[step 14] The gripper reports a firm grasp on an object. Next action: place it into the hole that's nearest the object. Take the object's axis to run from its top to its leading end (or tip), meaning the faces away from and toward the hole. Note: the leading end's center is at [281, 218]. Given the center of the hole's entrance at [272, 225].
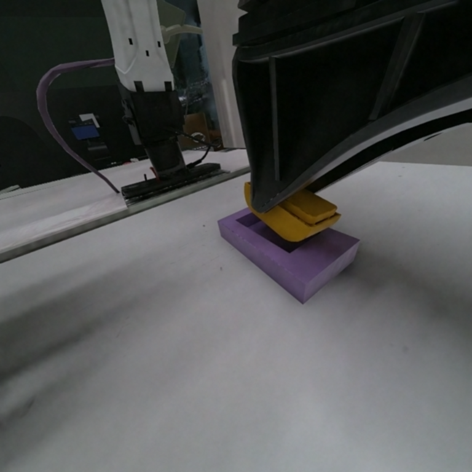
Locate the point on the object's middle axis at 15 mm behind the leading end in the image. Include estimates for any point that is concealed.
[286, 201]

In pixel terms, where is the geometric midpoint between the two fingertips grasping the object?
[284, 208]

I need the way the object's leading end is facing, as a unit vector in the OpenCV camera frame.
[-0.10, 0.75, 0.66]

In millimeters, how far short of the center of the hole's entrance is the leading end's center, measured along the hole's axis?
7.5 mm

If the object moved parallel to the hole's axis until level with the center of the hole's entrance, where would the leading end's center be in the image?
[281, 226]

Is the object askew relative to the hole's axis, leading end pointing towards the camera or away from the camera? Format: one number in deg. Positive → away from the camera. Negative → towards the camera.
4

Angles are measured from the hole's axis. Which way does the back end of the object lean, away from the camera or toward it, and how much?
Toward the camera, 4 degrees.

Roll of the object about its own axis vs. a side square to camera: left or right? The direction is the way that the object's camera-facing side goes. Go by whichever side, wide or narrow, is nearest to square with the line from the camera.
left

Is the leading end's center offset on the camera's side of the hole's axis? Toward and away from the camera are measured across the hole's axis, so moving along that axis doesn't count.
yes

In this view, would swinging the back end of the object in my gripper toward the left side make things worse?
No

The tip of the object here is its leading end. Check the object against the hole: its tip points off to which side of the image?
Left
